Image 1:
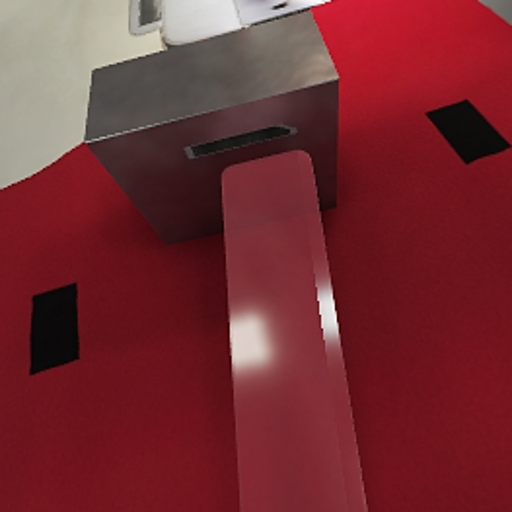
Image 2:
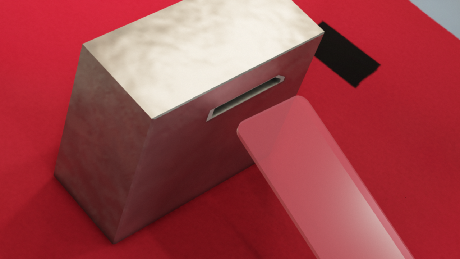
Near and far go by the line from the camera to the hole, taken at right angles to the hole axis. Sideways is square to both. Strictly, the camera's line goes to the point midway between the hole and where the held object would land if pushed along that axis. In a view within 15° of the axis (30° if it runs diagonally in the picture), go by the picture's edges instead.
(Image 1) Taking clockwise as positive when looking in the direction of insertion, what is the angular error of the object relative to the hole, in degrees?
-9°
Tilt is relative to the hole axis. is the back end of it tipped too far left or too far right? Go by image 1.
left
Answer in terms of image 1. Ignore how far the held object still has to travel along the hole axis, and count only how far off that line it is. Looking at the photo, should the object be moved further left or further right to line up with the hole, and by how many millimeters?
Further left, 7.3 mm
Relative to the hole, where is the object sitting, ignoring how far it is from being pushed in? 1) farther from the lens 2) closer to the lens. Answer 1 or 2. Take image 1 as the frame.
1
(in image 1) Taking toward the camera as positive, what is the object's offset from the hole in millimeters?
-5.1 mm
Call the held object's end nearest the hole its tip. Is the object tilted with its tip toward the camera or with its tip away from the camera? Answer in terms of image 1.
It's tilted 10° with its tip toward the camera.
